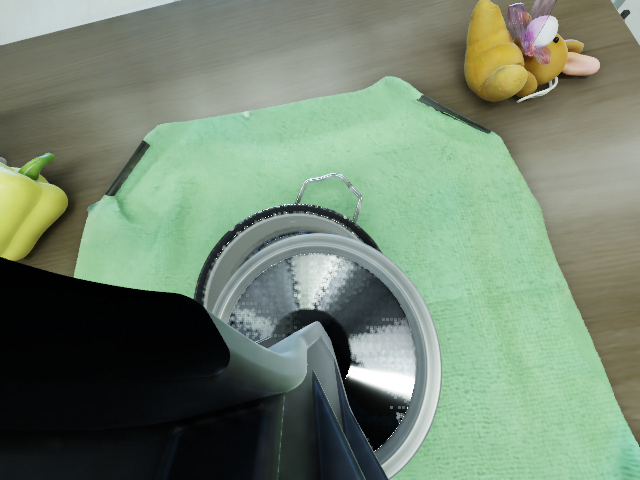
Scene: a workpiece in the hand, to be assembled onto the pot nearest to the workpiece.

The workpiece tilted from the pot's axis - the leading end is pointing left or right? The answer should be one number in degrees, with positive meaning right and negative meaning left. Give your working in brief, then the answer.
Leading end at [311, 351]
10 mm back along its center line: [303, 354]
If it were straight, that would be at [307, 354]
The difference has a component of 4.5 px left
At about 2.64 px/mm, that's 4.5 / 2.64 = 1.7 mm
Its back end leans asin(1.7 / 10) = 10° that way, so its leading end points right
Final answer: 10

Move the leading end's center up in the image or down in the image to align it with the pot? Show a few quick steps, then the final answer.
Leading end at [311, 351], pot at [291, 299]
Gap along the axis ≈ 16.2 mm
Pushed straight on, it lands at [315, 348]
Its miss has a component of 49.0 px down in the image
Scale that way ≈ 2.21 px/mm
Offset = 49.0 / 2.21 = 22.2 mm
Final answer: Up

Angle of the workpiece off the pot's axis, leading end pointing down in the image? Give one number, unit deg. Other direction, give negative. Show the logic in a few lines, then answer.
Leading end at [311, 351]
10 mm back along its center line: [303, 354]
If it were straight, that would be at [307, 354]
The difference has a component of 0.6 px down in the image
At about 2.85 px/mm, that's 0.6 / 2.85 = 0.2 mm
Its back end leans asin(0.2 / 10) = 1° that way, so its leading end points up in the image
Final answer: -1
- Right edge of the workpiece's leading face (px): [422, 355]
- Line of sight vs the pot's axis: 12 degrees
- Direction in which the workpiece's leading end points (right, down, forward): [0.27, 0.24, 0.93]
